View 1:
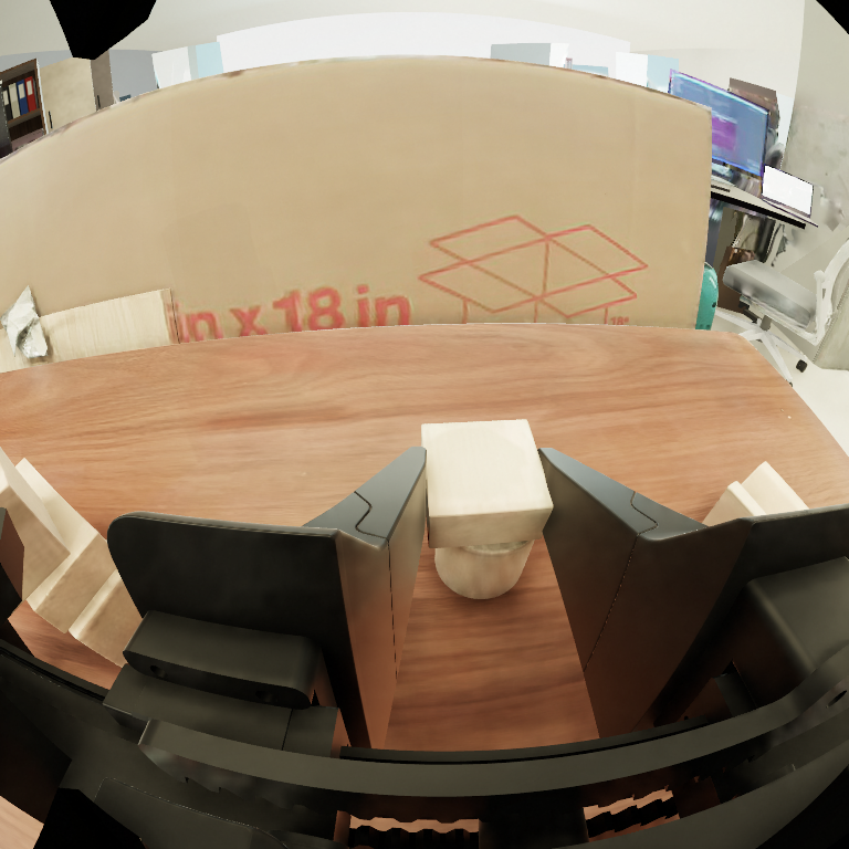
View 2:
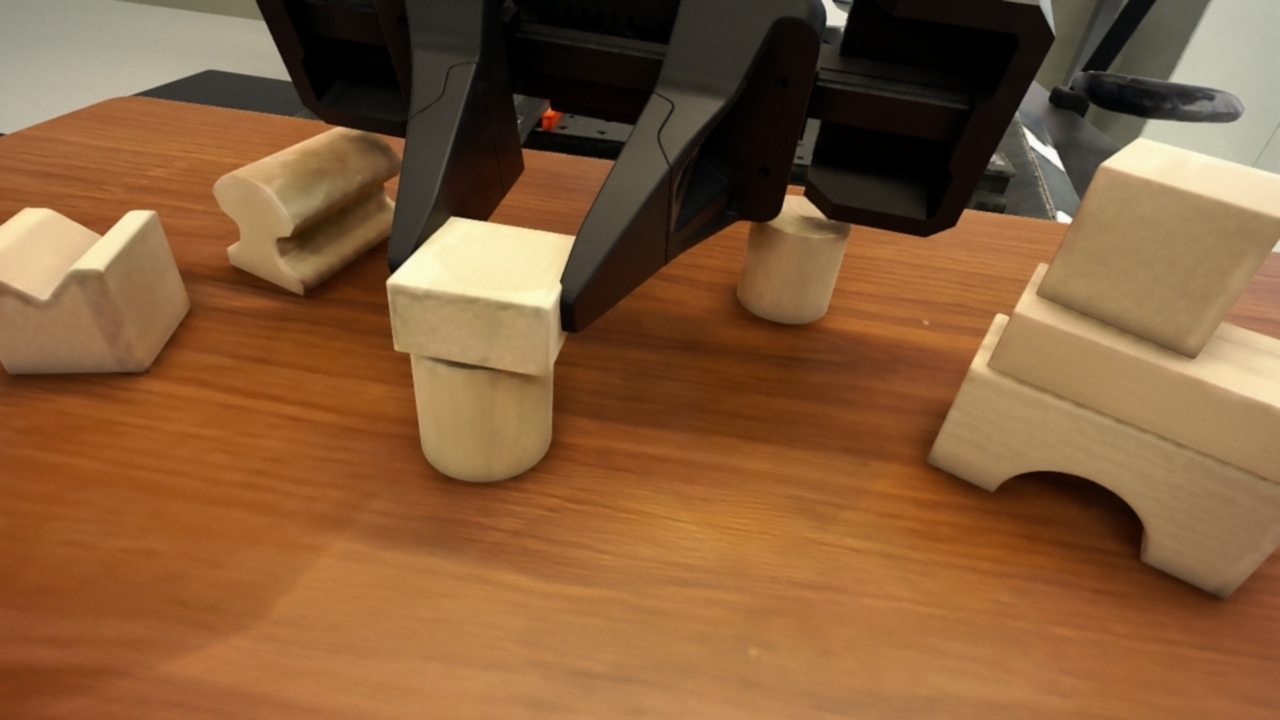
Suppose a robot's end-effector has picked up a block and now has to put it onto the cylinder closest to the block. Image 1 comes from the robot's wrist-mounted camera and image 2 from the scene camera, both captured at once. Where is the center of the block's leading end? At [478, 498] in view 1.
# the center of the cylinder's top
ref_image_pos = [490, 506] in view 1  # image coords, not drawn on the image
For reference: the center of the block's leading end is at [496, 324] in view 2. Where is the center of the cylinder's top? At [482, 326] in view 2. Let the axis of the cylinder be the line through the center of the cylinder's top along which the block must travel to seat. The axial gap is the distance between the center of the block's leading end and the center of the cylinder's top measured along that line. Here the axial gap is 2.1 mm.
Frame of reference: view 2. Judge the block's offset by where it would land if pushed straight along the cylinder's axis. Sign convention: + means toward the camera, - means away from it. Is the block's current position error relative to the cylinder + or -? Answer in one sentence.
The error is +.
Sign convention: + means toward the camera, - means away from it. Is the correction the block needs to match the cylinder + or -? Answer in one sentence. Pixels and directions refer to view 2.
The correction is -.
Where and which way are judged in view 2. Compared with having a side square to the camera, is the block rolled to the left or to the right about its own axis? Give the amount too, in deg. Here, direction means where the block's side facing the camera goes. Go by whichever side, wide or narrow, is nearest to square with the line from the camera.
19 degrees left
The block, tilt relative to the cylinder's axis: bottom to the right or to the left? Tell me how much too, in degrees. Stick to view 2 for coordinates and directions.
1 degree left
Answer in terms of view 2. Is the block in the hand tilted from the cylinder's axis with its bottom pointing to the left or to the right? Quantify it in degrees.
1 degree left
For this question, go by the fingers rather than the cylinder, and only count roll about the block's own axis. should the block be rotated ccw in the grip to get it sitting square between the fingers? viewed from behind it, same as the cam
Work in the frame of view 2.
no
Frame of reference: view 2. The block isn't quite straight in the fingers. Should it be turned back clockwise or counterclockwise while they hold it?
It should be turned back clockwise, 5 degrees.
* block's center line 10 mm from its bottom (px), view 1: [482, 475]
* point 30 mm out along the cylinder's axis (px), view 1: [507, 425]
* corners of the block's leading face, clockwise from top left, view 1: [421, 460], [519, 454], [542, 540], [428, 549]
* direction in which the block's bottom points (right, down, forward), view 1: [0.00, 0.72, 0.70]
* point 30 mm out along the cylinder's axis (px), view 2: [474, 185]
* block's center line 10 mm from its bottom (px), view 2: [495, 280]
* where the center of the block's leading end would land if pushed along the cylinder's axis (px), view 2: [496, 332]
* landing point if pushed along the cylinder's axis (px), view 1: [477, 503]
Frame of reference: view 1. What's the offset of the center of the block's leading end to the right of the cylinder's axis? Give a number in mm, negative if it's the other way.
-3.7
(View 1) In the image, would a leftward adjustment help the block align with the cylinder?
No
